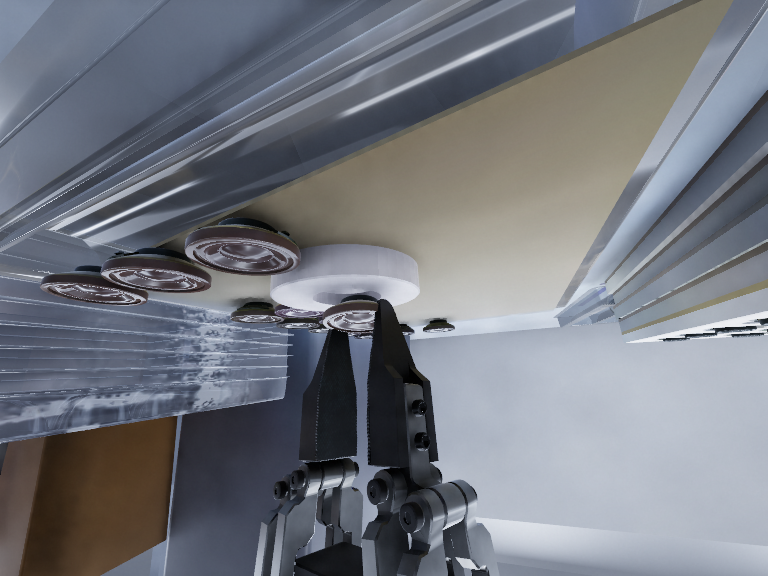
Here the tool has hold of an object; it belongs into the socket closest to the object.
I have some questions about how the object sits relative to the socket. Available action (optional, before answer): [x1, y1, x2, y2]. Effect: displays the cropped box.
[280, 210, 470, 400]
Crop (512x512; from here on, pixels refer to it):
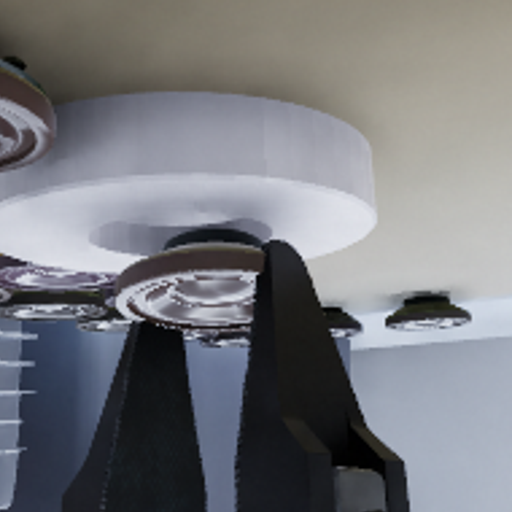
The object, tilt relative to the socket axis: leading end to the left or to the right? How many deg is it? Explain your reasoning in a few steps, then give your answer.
Leading end at (214, 246)
10 mm back along its center line: (214, 302)
If it were straight, that would be at (216, 304)
The difference has a component of 1.6 px to the left
At about 5.99 px/mm, that's 1.6 / 5.99 = 0.3 mm
Its back end leans asin(0.3 / 10) = 2° that way, so its leading end points to the right
Answer: 2 deg right
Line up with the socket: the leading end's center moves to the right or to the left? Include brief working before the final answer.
Leading end at (214, 246), socket at (181, 237)
Gap along the axis ≈ 3.2 mm
Pushed straight in, it lands at (213, 228)
Its miss has a component of 32.6 px to the right
Scale that way ≈ 5.72 px/mm
Offset = 32.6 / 5.72 = 5.7 mm
Answer: Left
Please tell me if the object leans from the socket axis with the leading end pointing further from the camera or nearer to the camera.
Further
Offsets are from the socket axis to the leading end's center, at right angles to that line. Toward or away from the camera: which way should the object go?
Away from the camera
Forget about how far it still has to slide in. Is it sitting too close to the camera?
Yes
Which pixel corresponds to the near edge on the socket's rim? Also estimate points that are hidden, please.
(178, 213)
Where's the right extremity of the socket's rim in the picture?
(273, 234)
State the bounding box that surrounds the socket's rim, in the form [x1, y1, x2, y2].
[88, 213, 272, 256]
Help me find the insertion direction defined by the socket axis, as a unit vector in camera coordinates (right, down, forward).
[-0.05, -0.96, 0.26]
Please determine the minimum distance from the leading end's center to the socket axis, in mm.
8.1
